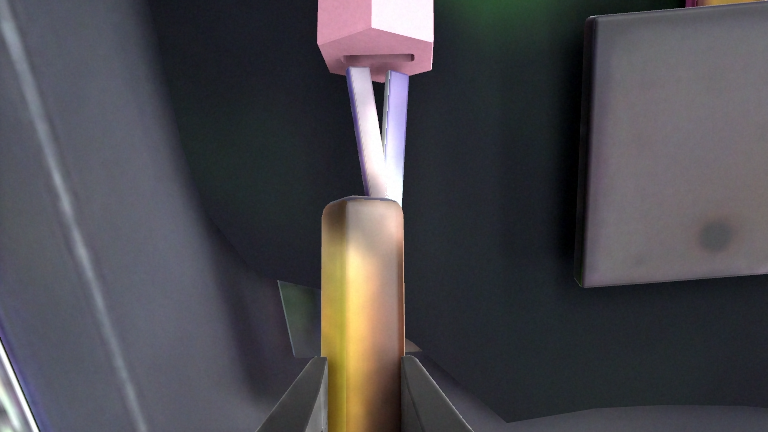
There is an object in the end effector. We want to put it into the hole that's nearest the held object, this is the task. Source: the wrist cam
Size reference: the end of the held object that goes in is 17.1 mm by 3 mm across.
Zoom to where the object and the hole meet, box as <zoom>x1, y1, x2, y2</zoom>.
<zoom>220, 0, 530, 310</zoom>
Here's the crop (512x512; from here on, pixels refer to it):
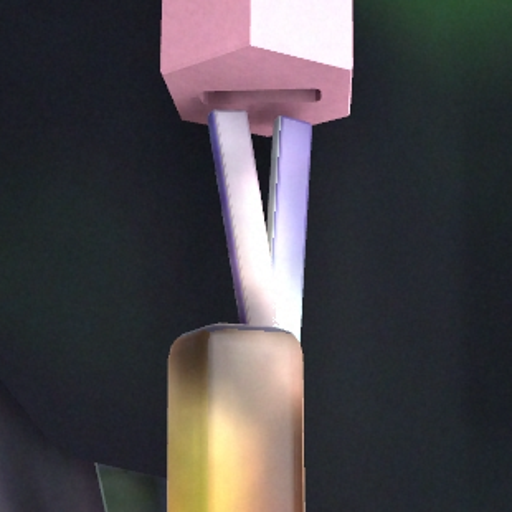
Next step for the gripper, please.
Turn the object 30° anticlockwise, as seen from its back end. Then guide it straight in.
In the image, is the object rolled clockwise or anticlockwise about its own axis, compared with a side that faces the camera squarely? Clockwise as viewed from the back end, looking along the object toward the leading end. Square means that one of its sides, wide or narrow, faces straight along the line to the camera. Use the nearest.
clockwise
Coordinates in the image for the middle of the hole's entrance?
[260, 96]
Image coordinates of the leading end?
[261, 113]
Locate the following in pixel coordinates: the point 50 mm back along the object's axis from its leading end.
[260, 439]
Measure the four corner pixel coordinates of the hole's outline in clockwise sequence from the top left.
[197, 91], [321, 88], [321, 101], [202, 104]
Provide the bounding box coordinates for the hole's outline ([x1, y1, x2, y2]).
[197, 88, 321, 104]
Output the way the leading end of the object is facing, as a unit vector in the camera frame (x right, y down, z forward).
[0.00, -0.99, 0.11]
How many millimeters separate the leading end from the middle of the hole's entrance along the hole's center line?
2.5 mm
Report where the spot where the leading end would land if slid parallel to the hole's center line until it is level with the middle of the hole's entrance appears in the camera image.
[261, 97]
